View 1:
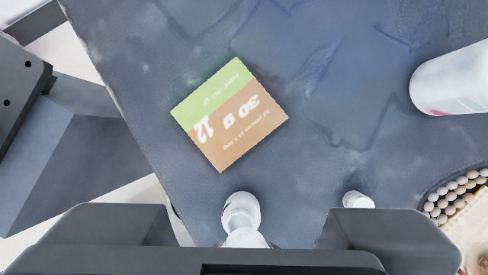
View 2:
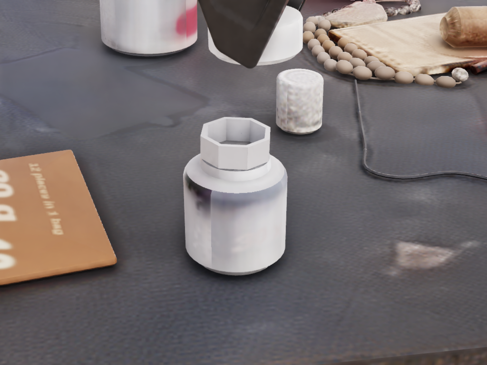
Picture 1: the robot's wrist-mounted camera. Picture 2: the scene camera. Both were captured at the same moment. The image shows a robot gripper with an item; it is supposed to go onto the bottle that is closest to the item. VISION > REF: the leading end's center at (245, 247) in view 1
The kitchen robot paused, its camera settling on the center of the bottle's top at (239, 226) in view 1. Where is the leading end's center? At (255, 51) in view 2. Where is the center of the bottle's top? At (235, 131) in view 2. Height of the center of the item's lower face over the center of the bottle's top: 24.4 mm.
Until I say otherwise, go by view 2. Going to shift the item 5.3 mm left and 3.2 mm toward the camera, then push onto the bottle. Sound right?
No. Swing the item's back end 2° right, pivoting on its leading end. Then make that move, and guide it straight on.
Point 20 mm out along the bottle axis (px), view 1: (238, 238)
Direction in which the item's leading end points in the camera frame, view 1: [0.02, 0.01, 1.00]
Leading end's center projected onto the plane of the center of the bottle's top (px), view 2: (253, 127)
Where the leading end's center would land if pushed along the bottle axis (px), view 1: (246, 231)
